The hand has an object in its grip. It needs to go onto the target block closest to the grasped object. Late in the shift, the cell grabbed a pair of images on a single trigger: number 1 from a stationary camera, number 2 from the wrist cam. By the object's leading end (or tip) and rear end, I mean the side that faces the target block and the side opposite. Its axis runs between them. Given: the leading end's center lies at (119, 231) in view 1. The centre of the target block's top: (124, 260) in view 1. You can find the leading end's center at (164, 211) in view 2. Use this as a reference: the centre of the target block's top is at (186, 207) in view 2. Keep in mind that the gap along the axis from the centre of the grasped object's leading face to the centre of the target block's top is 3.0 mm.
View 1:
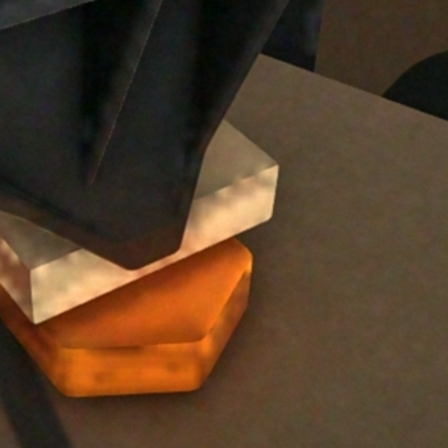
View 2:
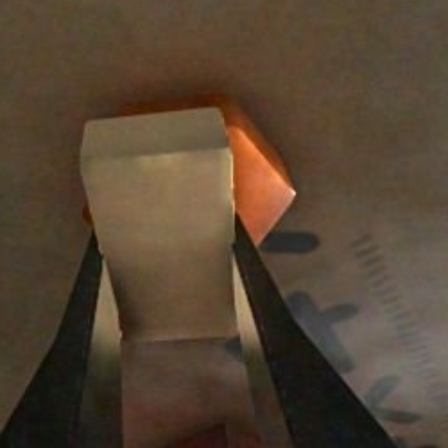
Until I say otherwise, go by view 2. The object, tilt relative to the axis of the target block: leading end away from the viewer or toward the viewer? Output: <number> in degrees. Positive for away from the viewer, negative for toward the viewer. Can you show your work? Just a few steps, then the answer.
If it were straight, the object would be seen about 45° from end-on
It's seen about 45° from end-on
Its rear end leans 45 - 45 = 0°
=> 0

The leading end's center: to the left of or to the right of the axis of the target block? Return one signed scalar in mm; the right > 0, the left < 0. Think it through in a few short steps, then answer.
Leading end at (164, 211), target block at (186, 207)
Gap along the axis ≈ 3.0 mm
Pushed straight on, it lands at (164, 202)
Its miss has a component of 21.4 px to the left
Scale that way ≈ 4.0 px/mm
Offset = 21.4 / 4.0 = 5.4 mm
=> -5.4

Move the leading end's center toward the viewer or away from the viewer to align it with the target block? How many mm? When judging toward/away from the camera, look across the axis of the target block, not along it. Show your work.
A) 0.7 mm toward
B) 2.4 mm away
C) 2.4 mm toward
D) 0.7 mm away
View 2: leading end at (164, 211), target block at (186, 207)
View 1: leading end at (119, 231), target block at (124, 260)
Let g be the gap along the axis, d the offset away from view 2's camera, and s the offset to the right in view 2
s ≈ -5.3 mm
In view 2 it looks 0.4 mm out along the axis: 0.71 g + 0.7 d + 0.02 s = 0.4
In view 1 it looks 6.2 mm out along the axis: 0.73 g - 0.36 d - 0.58 s = 6.2
Solving: g = 3.1 mm, d = -2.4 mm
=> B
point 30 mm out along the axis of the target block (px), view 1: (123, 143)
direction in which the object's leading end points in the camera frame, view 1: [0.02, 0.70, 0.71]
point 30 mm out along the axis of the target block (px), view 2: (200, 319)
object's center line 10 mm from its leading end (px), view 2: (167, 243)
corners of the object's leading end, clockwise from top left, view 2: (84, 118), (219, 103), (228, 284), (123, 292)
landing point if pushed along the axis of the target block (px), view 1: (120, 241)

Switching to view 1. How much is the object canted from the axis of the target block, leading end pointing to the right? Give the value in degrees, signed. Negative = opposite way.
-1

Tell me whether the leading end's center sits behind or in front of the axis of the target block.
behind

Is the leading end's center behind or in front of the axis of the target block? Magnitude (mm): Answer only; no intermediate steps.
5.8 mm behind
